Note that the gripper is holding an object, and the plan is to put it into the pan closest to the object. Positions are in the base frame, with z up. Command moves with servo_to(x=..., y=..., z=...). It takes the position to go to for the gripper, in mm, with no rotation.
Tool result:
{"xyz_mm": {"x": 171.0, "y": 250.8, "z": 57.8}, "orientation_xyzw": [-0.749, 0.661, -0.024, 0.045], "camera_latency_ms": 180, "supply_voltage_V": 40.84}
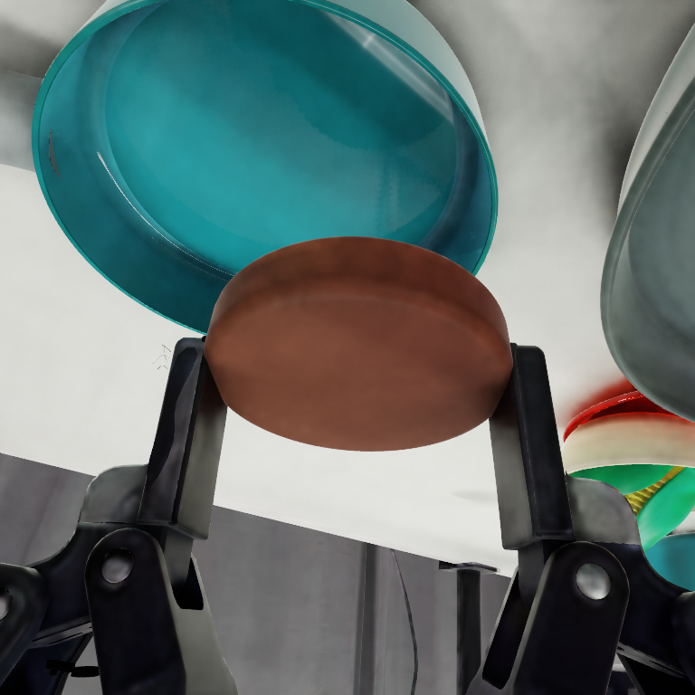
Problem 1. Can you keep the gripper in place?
servo_to(x=171.0, y=250.8, z=57.8)

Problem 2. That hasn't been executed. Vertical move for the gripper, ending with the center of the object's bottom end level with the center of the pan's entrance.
servo_to(x=171.0, y=250.8, z=26.2)
